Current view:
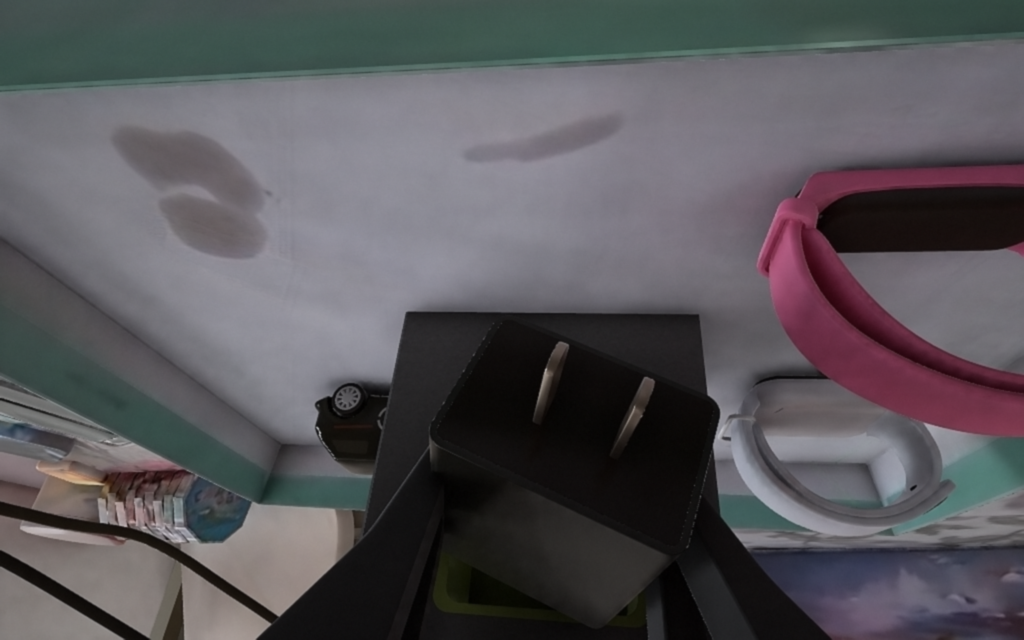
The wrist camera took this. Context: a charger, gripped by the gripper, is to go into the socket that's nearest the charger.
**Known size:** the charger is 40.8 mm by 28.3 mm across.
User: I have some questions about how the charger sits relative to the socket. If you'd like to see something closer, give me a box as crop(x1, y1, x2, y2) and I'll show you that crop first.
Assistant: crop(360, 250, 750, 640)
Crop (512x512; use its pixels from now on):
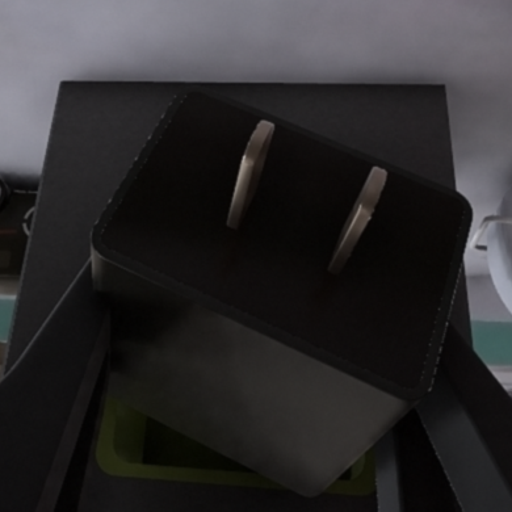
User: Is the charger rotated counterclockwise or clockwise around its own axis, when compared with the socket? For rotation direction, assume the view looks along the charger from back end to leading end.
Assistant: clockwise
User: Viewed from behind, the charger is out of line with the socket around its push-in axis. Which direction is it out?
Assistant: Clockwise
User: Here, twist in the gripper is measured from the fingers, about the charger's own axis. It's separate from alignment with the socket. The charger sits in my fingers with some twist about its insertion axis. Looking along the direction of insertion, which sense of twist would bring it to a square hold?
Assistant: Counterclockwise
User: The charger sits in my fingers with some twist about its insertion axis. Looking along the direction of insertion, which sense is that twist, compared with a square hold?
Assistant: Clockwise
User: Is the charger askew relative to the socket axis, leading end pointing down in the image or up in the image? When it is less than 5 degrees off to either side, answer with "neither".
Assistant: down
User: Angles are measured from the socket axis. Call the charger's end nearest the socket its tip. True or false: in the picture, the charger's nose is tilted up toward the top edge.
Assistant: False
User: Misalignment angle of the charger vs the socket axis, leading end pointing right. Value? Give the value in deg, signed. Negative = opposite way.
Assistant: -11
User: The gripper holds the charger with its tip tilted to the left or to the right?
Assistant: The tip is tilted to the left.
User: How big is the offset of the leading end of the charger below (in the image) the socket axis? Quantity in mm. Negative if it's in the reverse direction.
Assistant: -0.4
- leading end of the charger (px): x=235, y=365
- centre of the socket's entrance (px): x=239, y=375
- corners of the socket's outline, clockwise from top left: x=132, y=285, x=359, y=296, x=365, y=481, x=110, y=461
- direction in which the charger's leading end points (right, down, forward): [-0.09, 0.62, 0.78]
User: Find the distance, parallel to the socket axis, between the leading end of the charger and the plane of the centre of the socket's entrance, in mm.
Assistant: Hard to tell from nearly end-on: roughly 3 to 18 mm. A side view would settle it.
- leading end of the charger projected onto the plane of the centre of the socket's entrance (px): x=237, y=373
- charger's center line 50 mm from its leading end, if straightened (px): x=209, y=277
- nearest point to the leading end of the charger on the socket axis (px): x=237, y=367
